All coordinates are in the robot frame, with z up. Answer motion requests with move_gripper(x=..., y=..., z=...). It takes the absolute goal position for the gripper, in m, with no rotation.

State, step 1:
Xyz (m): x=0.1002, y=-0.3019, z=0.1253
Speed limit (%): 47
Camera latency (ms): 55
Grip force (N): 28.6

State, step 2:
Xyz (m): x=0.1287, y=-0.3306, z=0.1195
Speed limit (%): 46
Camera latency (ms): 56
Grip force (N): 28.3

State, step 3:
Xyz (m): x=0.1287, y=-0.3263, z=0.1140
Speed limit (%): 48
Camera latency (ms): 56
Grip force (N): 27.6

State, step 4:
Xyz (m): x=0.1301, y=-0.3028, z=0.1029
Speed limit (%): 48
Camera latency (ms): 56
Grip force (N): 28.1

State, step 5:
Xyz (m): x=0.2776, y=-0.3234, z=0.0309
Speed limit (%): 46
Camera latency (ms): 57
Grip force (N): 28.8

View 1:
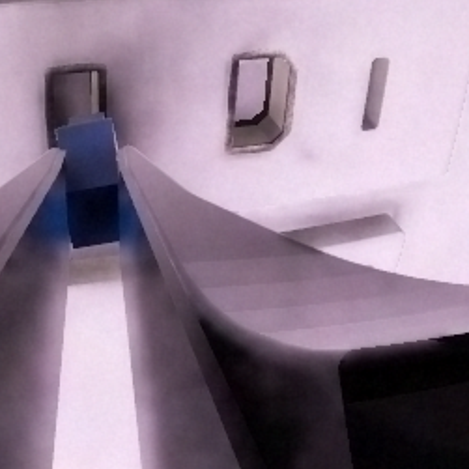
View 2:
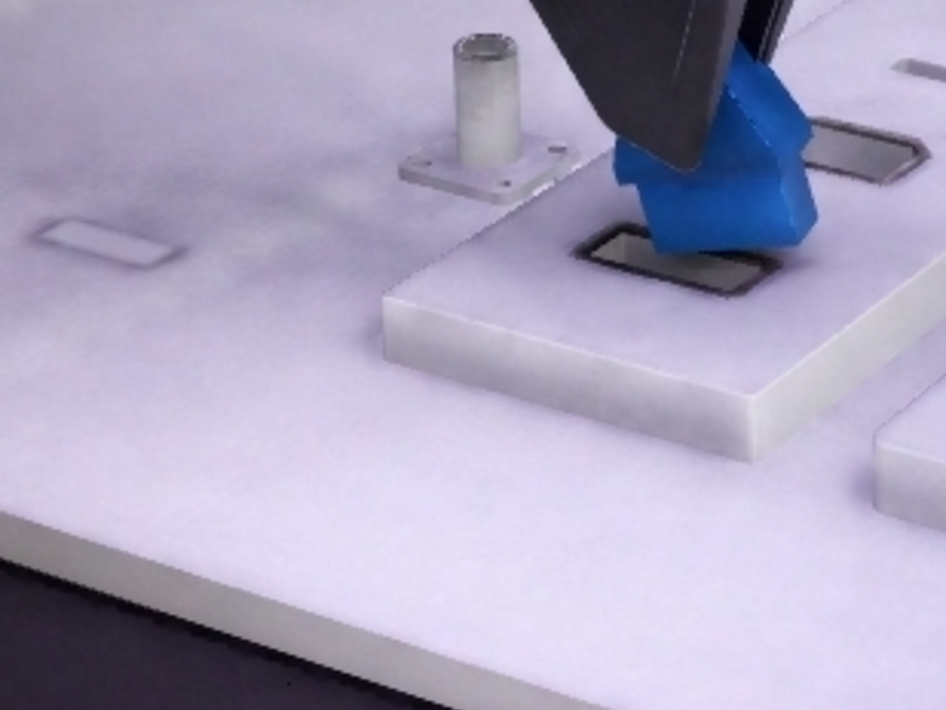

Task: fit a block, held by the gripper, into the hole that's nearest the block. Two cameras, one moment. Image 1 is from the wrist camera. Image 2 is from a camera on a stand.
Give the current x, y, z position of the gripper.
x=0.2776, y=-0.3234, z=0.0309
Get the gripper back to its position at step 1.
move_gripper(x=0.1002, y=-0.3019, z=0.1253)
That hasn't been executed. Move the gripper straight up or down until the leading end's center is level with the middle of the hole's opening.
move_gripper(x=0.2776, y=-0.3234, z=0.0275)
